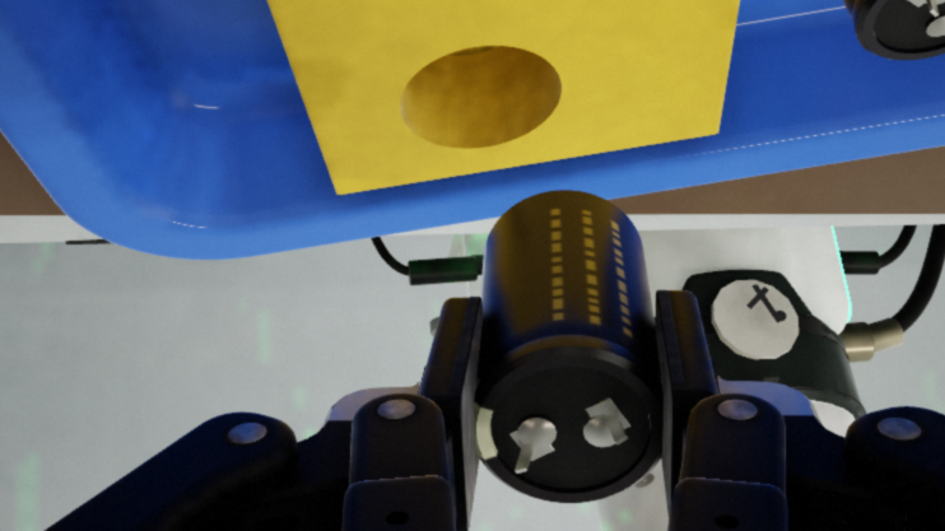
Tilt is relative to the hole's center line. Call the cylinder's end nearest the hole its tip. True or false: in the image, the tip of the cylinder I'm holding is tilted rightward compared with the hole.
True
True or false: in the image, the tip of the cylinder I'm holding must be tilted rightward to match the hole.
False
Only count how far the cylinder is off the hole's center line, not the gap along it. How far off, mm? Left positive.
-10 mm
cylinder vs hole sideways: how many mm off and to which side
10 mm, right
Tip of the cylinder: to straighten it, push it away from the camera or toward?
Toward
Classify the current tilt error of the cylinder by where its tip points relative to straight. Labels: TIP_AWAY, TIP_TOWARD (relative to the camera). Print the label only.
TIP_AWAY
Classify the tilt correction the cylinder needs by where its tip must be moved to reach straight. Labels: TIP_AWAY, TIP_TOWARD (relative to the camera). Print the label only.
TIP_TOWARD
